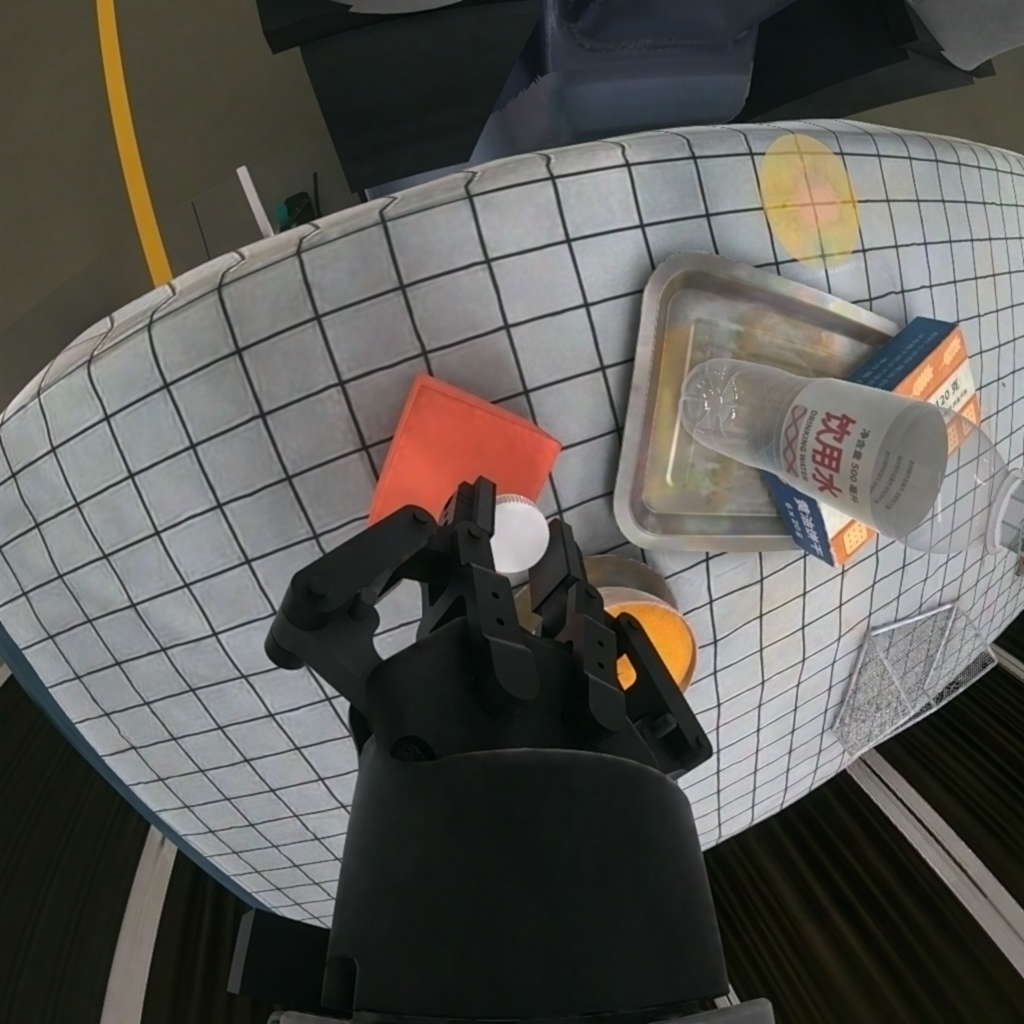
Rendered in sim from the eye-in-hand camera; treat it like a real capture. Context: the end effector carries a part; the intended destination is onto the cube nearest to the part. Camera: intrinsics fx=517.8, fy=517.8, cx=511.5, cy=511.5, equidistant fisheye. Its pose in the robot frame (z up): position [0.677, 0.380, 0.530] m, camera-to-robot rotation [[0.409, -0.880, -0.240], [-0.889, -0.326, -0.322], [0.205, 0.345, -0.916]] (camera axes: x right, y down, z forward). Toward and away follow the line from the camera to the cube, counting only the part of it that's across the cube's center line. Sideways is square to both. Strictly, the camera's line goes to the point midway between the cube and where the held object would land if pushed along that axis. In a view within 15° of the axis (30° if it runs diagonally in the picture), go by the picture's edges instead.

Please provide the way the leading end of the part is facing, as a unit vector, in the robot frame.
[-0.01, -0.05, -1.00]
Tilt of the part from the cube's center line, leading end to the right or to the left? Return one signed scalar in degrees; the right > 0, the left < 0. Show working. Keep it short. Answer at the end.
Leading end at (507, 528)
10 mm back along its center line: (511, 537)
If it were straight, that would be at (512, 538)
The difference has a component of 0.7 px to the left
At about 2.63 px/mm, that's 0.7 / 2.63 = 0.3 mm
Its back end leans asin(0.3 / 10) = 2° that way, so its leading end points to the right
So: 2
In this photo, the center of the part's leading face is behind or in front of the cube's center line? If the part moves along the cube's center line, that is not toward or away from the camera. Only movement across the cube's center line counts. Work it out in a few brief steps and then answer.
Leading end at (507, 528), cube at (462, 489)
Gap along the axis ≈ 23.4 mm
Pushed straight on, it lands at (496, 508)
Its miss has a component of 31.6 px away from the viewer
Scale that way ≈ 2.16 px/mm
Offset = 31.6 / 2.16 = 14.6 mm
So: behind
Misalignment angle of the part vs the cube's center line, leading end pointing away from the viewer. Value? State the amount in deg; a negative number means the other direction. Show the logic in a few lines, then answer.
If it were straight, the part would be seen about 25° from end-on
It's seen about 22° from end-on
Its back end leans 25 - 22 = 3° toward the viewer, so its leading end points away from the viewer
So: 3
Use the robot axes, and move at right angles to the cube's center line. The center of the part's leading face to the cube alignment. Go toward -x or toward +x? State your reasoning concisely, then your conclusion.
Move to the right ≈ -10.2 mm, along [0.73, -0.69, 0.00]
Move away from the viewer ≈ -14.7 mm, along [-0.69, -0.73, 0.00]
x: -10.2 × 0.73 + -14.7 × -0.69 = 2.7 mm
So: +x
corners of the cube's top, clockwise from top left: (421, 384), (564, 443), (499, 580), (361, 536)
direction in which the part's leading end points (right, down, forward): [-0.16, -0.32, 0.93]
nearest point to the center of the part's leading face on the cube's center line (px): (469, 508)
